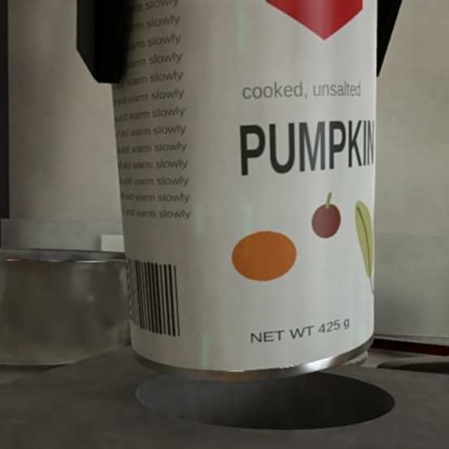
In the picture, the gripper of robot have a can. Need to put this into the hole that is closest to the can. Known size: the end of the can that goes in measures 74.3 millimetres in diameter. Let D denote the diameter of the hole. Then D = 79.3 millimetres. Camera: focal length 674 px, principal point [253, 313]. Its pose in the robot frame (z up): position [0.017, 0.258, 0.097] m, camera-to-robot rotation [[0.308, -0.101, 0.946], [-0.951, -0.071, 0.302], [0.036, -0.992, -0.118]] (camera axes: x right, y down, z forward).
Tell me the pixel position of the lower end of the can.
[253, 341]
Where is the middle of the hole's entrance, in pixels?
[265, 392]
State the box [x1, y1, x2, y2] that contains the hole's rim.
[135, 366, 394, 429]
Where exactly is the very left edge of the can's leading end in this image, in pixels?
[132, 345]
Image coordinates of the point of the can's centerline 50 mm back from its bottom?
[246, 175]
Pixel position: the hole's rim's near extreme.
[265, 429]
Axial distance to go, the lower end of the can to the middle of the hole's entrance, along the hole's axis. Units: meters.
0.015 m
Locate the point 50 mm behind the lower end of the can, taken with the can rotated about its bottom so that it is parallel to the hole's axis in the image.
[259, 176]
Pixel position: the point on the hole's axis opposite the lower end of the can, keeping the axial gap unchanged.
[267, 343]
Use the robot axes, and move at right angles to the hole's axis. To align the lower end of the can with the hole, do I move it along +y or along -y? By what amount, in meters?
-y, 0.005 m
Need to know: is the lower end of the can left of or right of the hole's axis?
left
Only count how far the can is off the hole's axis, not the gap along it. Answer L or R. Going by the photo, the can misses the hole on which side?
L
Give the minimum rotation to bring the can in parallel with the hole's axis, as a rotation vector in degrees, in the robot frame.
[2, 8, 0]
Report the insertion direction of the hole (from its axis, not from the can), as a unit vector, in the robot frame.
[0.00, 0.00, -1.00]
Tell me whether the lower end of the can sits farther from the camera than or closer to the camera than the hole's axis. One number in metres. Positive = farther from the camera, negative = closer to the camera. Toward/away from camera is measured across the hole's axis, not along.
0.002
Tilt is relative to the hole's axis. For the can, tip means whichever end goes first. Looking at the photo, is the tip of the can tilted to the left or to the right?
To the right.
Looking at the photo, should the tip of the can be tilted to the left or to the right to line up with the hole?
To the left.
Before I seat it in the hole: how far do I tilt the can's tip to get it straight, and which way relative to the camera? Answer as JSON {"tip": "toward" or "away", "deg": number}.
{"tip": "toward", "deg": 7}
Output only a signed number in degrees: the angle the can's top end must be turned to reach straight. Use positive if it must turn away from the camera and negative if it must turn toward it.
7
